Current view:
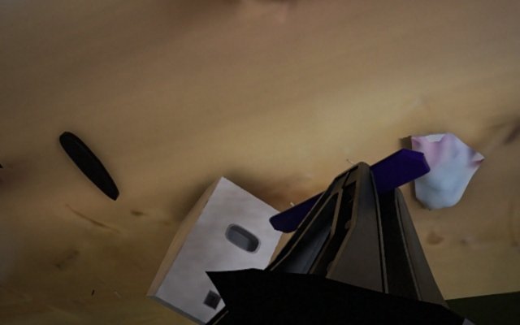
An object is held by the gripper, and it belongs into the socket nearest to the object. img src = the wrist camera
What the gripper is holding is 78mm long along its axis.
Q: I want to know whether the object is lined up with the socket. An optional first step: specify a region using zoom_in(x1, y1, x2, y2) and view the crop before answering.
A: zoom_in(180, 160, 300, 280)
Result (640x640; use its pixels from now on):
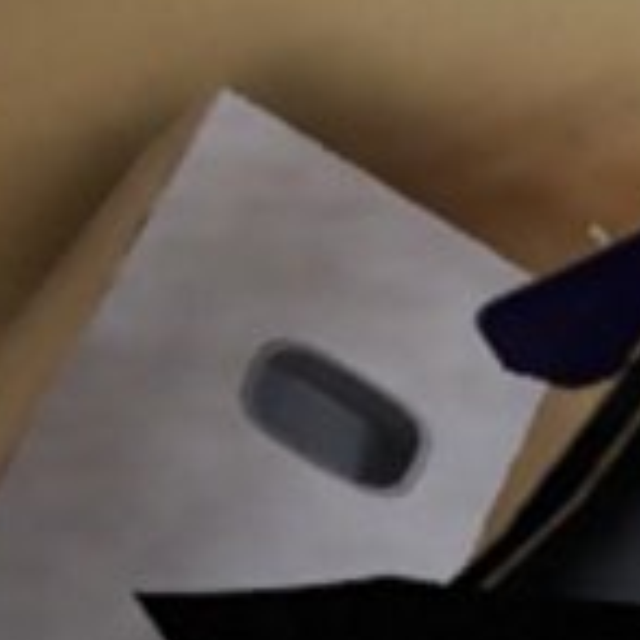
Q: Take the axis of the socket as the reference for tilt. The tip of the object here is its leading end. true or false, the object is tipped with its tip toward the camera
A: true
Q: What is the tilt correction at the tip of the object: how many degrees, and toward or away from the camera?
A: 10° away from the camera
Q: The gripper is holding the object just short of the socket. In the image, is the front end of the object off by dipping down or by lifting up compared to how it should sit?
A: down
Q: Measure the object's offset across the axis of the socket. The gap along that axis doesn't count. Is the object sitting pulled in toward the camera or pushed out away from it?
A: Pushed out away from the camera, 2.9 mm.
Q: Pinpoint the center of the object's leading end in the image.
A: (514, 357)
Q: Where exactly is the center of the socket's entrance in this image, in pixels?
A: (337, 418)
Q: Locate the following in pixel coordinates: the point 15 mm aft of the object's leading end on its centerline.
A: (621, 307)
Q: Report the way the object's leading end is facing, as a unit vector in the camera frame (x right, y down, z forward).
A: [-0.49, 0.36, 0.79]
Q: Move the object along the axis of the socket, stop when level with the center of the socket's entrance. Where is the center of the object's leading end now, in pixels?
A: (366, 412)
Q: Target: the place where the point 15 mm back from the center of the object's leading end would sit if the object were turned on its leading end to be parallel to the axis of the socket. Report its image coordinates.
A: (597, 326)
